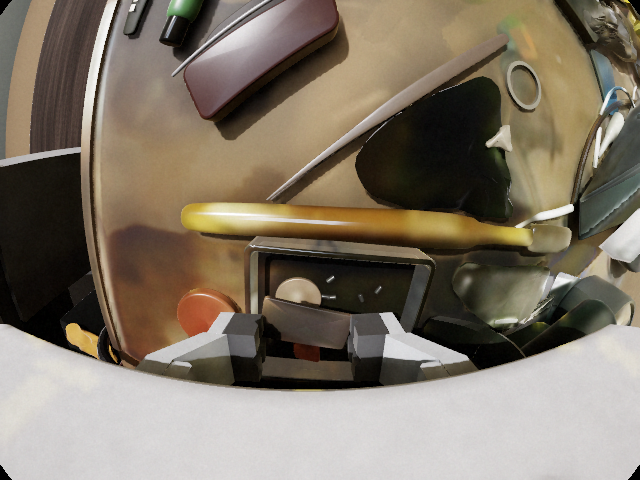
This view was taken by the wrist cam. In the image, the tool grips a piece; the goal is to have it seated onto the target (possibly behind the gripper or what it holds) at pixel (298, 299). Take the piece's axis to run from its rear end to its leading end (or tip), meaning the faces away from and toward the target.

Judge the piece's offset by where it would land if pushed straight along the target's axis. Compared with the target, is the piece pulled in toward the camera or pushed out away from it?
Pulled in
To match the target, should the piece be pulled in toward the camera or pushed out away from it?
Pushed out
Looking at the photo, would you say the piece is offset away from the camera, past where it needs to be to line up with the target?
No
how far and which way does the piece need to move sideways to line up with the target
3.5 mm left
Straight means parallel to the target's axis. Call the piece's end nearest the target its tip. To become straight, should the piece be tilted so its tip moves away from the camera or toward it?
It should be tilted so its tip moves toward the camera.
